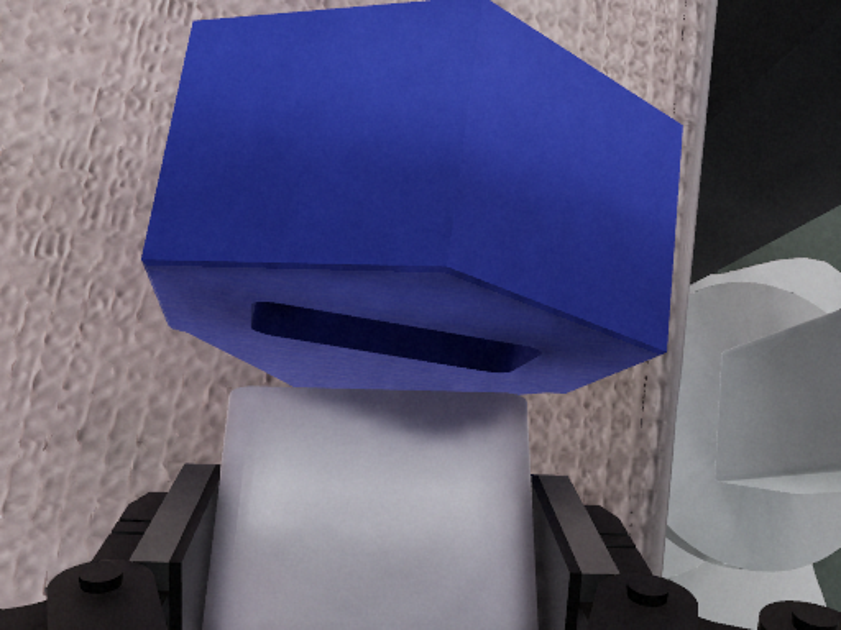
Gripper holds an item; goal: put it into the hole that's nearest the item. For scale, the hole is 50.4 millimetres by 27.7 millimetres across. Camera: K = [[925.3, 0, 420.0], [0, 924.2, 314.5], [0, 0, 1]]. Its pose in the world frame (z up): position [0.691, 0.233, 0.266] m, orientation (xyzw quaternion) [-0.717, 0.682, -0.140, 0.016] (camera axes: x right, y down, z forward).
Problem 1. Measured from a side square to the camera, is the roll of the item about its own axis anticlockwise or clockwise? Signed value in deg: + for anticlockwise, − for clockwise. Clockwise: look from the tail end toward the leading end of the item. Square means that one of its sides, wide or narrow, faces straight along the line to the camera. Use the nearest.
1
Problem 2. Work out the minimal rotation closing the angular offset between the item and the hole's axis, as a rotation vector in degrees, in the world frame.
[-2, -16, -4]
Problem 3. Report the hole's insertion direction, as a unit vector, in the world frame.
[0.99, -0.11, 0.00]
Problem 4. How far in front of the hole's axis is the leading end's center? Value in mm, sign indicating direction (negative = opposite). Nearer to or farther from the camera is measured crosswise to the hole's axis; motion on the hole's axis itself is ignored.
1.7
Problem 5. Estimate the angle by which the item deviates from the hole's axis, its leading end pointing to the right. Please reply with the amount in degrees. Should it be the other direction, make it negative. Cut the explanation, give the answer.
-6
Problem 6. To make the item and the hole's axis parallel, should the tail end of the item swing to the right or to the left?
Left
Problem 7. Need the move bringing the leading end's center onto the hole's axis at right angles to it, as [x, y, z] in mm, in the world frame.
[0.0, -0.3, -1.6]
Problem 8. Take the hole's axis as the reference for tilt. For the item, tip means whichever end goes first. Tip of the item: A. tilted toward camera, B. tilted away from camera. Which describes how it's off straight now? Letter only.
B
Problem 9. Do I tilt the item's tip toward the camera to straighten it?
Yes.
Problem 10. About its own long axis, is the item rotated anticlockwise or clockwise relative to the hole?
Anticlockwise
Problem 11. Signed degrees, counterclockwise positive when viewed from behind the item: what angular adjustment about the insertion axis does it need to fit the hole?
-9
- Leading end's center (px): [378, 420]
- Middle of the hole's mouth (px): [391, 340]
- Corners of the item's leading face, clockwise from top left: [225, 385], [530, 393], [510, 450], [246, 444]
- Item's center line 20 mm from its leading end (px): [375, 534]
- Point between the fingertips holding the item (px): [375, 533]
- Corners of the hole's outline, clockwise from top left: [251, 298], [549, 350], [505, 374], [250, 332]
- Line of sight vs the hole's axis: 78 degrees
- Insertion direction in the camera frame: [0.13, -0.96, 0.24]
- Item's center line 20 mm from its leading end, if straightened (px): [361, 537]
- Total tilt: 16 degrees
